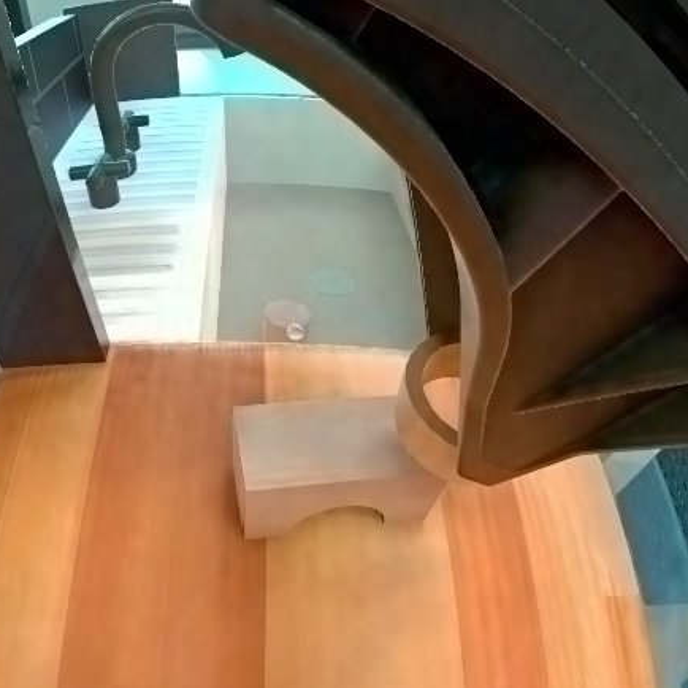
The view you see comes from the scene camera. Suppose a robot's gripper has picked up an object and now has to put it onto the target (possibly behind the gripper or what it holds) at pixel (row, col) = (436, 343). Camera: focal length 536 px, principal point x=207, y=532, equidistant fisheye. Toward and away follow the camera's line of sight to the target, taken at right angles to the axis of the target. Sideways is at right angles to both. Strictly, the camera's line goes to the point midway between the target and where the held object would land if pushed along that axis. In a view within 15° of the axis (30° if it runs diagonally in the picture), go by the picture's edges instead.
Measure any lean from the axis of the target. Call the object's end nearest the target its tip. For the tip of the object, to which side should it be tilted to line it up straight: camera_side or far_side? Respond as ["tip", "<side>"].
["tip", "camera_side"]
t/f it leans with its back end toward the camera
true
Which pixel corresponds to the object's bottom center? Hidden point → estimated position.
x=463, y=421
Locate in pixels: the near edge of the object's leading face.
x=443, y=479
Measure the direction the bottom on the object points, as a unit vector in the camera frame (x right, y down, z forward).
[0.12, 0.37, 0.92]
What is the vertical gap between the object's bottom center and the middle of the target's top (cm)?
1.17
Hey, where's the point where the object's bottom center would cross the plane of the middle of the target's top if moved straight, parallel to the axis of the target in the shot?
x=450, y=446
